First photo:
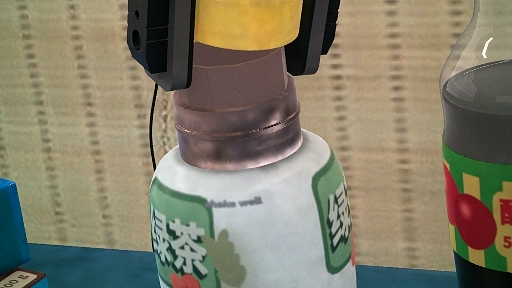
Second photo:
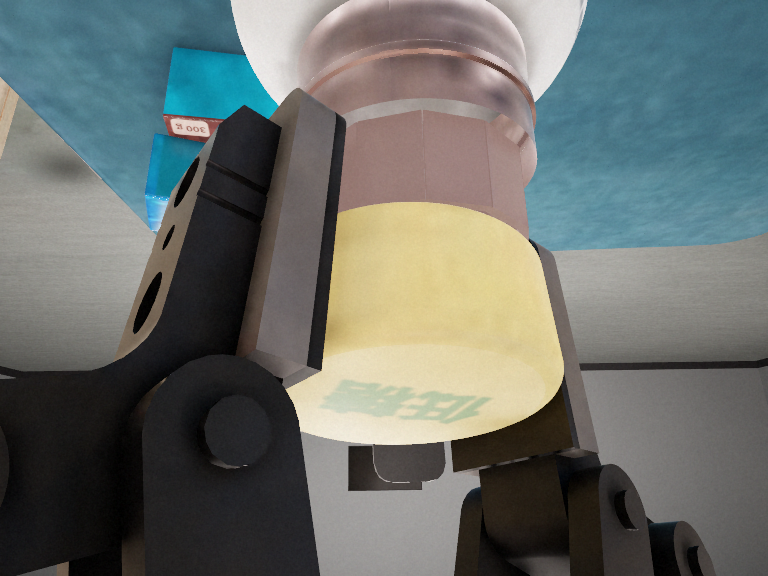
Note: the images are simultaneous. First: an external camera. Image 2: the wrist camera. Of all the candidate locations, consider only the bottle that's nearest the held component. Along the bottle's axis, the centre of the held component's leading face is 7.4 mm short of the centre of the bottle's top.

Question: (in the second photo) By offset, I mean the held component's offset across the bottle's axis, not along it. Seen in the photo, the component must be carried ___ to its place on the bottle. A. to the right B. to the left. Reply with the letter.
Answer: A

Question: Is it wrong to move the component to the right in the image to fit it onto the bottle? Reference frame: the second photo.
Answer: No

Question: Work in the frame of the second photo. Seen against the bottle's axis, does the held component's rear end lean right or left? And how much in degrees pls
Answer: Right, 1°

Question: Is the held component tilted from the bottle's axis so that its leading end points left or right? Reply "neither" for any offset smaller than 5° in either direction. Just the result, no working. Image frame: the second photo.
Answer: neither

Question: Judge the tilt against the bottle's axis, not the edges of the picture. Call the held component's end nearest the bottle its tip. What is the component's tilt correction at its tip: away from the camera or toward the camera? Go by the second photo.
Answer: The tip needs 14° toward the camera.

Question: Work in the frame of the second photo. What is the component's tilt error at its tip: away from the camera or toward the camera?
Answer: The tip is off by 14° away from the camera.

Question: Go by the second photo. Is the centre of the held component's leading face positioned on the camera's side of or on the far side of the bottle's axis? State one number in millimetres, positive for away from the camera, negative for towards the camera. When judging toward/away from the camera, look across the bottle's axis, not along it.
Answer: -1.9

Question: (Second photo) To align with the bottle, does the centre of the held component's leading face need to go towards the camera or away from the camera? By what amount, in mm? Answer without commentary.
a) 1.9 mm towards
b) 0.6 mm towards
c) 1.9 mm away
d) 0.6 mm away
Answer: c
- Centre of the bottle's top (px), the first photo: (228, 49)
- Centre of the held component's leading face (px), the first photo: (234, 24)
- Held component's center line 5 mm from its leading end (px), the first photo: (235, 9)
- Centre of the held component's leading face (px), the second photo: (401, 294)
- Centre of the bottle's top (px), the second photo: (416, 253)
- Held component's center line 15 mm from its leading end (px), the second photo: (406, 390)
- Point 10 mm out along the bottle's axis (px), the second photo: (419, 314)
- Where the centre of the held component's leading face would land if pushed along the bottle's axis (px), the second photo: (400, 248)
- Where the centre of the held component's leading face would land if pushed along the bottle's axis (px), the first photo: (237, 46)
